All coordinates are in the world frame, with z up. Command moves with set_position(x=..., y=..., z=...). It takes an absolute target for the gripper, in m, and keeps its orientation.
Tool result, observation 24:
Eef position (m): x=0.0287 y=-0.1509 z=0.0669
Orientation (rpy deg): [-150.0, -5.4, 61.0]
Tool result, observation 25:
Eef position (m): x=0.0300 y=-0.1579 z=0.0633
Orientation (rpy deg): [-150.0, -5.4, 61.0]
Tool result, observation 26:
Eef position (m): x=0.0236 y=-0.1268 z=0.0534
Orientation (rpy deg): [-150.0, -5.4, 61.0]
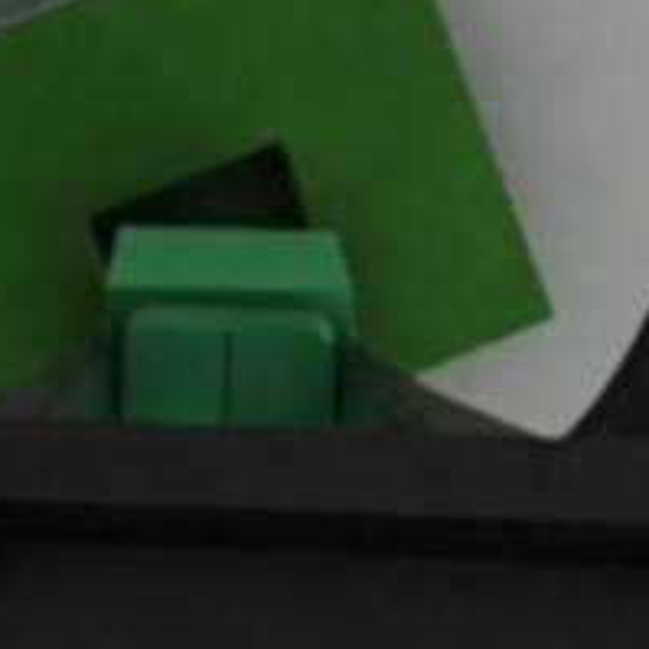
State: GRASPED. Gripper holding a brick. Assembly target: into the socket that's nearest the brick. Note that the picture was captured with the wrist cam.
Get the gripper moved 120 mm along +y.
set_position(x=0.0236, y=-0.0068, z=0.0534)
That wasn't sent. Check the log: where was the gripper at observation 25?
x=0.0300 y=-0.1579 z=0.0633
